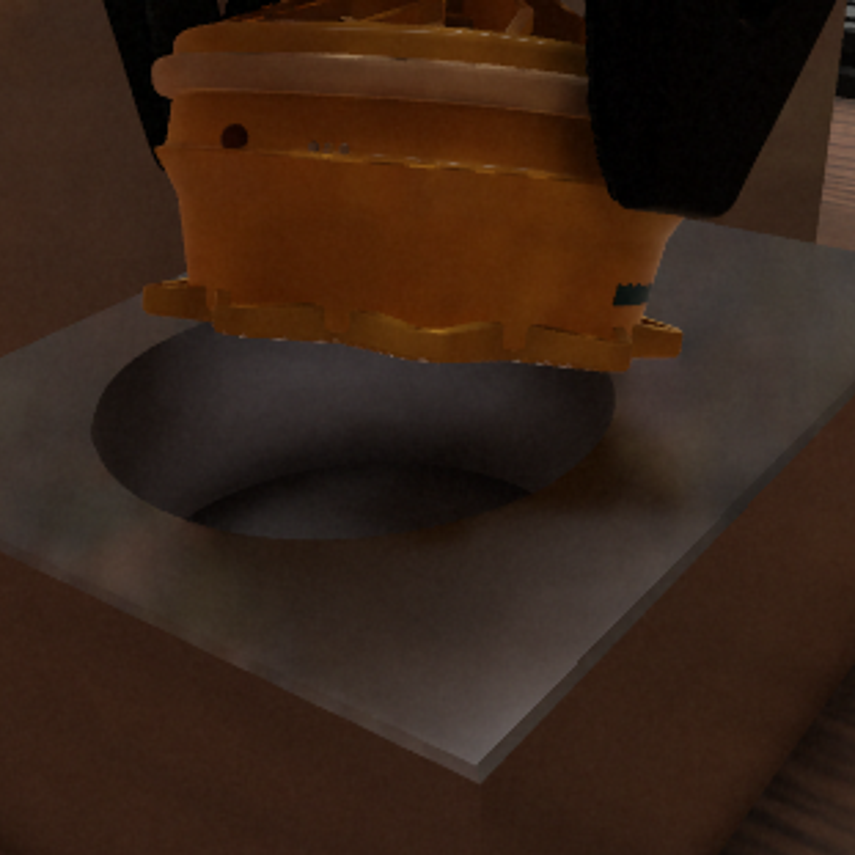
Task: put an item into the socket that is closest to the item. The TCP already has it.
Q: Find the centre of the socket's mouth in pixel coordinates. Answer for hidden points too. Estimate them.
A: [352, 395]
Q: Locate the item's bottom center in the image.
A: [412, 330]
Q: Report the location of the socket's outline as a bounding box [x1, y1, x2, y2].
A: [91, 293, 614, 539]
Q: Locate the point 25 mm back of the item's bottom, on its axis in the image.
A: [435, 59]
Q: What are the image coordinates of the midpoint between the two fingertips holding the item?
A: [416, 193]
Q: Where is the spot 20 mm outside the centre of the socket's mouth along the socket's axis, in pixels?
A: [339, 207]
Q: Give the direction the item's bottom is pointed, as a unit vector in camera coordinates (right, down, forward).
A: [-0.08, 0.97, 0.24]
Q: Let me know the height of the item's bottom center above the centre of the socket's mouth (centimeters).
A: 0.9 cm
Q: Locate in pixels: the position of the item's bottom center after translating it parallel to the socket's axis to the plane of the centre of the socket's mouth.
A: [415, 409]
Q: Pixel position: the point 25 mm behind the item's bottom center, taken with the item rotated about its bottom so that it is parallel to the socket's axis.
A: [400, 66]
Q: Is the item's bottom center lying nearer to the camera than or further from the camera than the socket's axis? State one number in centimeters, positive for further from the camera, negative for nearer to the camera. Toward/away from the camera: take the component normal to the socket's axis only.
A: -0.4
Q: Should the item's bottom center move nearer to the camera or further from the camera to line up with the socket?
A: further
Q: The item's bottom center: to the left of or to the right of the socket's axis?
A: right
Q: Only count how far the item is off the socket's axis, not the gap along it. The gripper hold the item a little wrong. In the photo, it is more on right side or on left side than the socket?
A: Right side
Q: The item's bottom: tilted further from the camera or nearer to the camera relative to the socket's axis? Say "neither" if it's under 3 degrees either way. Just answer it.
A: nearer
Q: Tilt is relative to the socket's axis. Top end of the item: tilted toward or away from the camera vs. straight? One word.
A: away
